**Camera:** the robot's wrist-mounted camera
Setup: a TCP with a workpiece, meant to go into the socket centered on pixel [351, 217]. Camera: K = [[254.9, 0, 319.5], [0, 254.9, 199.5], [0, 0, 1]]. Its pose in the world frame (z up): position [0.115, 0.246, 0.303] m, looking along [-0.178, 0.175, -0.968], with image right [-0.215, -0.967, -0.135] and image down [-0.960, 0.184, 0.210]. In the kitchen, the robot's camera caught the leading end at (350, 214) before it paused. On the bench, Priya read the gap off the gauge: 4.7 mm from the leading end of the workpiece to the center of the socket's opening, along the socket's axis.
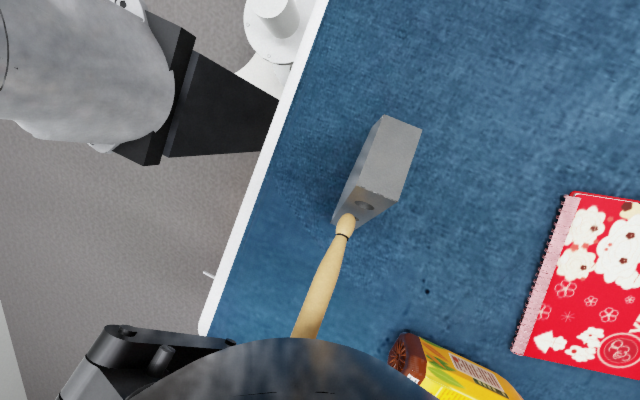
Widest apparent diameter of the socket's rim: 17 px
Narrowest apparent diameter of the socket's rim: 4 px
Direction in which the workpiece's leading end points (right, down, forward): [0.37, -0.79, 0.49]
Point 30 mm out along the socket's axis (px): (339, 247)
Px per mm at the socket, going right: 1.1
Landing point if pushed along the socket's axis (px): (352, 209)

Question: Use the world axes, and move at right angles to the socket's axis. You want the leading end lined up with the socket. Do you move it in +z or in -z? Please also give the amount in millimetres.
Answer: Can't tell exactly from this view: probably between 29.0 mm -z and 12.0 mm -z. A closer look or another angle would help.

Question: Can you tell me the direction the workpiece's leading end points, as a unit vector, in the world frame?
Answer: [0.59, -0.42, -0.69]

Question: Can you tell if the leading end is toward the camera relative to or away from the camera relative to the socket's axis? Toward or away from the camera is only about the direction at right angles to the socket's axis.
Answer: Toward

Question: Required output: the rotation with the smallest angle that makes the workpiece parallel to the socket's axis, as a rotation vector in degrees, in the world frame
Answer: [-8, -13, 1]

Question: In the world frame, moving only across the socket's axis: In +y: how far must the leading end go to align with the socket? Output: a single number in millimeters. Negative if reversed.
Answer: 3.7

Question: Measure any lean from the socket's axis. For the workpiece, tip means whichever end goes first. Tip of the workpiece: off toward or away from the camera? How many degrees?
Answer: Away, 14.8°

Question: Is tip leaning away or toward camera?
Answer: away
